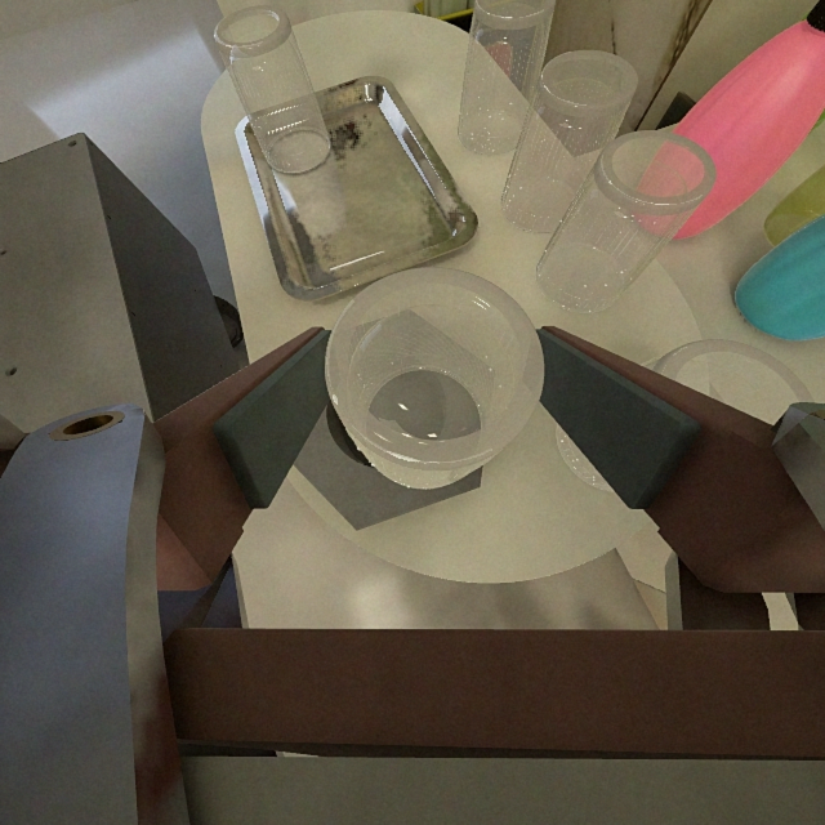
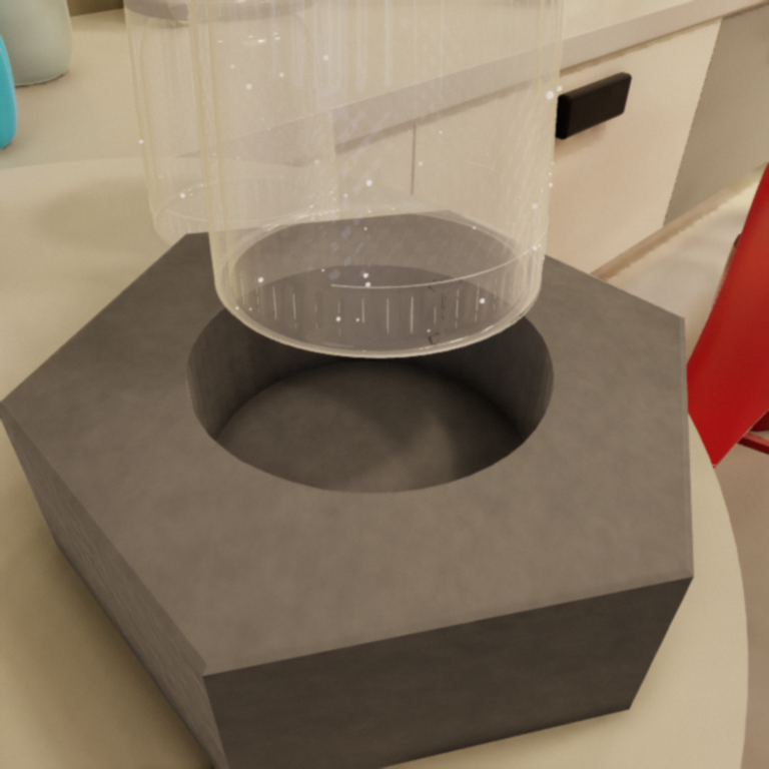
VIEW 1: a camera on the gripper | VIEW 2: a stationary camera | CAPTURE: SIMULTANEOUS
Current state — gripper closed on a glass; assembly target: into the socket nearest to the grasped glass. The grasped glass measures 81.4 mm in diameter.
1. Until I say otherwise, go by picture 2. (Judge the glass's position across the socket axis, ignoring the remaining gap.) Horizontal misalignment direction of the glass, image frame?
right

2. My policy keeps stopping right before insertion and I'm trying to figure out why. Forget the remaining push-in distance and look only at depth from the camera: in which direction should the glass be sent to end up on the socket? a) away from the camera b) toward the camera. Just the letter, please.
b

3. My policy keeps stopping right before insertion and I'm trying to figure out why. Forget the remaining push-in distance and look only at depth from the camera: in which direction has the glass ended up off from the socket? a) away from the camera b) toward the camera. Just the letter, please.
a

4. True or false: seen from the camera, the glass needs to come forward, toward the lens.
True

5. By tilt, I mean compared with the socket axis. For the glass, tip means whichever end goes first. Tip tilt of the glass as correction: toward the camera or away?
As correction, the tip should be tilted 3° away from the camera.

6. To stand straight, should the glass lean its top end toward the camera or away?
toward
